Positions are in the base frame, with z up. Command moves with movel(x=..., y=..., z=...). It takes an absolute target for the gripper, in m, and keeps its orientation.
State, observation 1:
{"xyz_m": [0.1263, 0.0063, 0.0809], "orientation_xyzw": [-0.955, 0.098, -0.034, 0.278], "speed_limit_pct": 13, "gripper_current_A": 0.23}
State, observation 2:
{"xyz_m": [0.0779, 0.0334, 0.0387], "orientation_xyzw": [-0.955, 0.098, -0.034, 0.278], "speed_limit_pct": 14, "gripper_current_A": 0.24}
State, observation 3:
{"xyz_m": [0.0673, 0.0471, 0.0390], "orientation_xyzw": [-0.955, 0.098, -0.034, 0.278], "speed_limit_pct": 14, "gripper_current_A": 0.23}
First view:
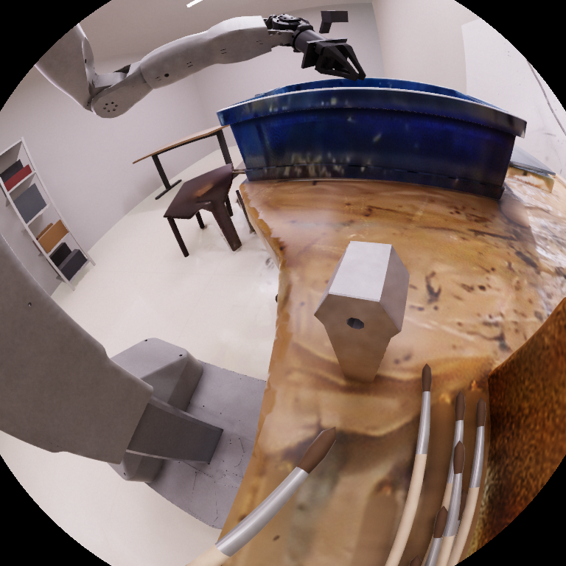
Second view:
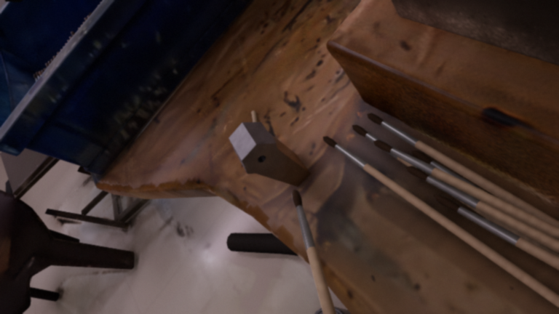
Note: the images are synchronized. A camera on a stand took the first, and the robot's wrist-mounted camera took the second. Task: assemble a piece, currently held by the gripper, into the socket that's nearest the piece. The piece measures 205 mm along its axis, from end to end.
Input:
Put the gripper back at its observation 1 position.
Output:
movel(x=0.1263, y=0.0063, z=0.0809)
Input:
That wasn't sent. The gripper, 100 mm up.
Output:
movel(x=0.0673, y=0.0471, z=0.1390)
